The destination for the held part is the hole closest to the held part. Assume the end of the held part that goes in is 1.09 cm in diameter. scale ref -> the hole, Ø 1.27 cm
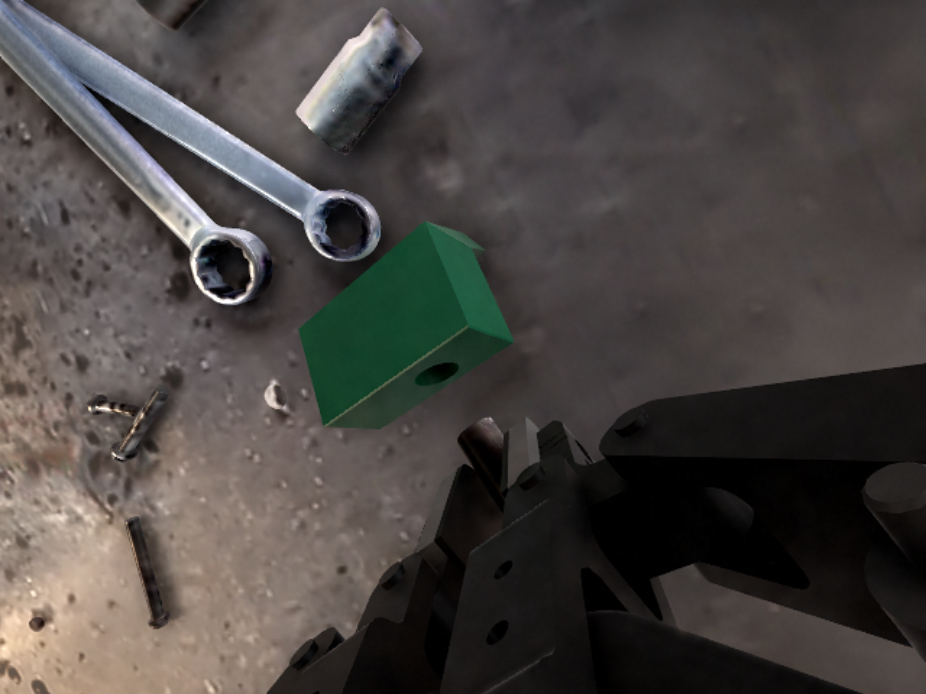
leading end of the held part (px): (473, 430)
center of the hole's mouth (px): (436, 374)
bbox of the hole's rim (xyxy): [414, 362, 458, 385]
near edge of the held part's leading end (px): (471, 423)
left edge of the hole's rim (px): (414, 383)
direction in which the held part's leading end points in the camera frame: [-0.53, -0.73, 0.43]
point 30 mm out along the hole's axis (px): (476, 478)
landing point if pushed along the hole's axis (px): (450, 369)
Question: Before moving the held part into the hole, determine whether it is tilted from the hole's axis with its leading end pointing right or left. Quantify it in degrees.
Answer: left, 12 degrees
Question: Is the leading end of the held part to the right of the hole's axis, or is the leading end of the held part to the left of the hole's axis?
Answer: right
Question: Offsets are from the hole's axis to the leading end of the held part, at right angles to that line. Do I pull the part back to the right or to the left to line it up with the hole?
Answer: left
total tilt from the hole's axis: 12 degrees
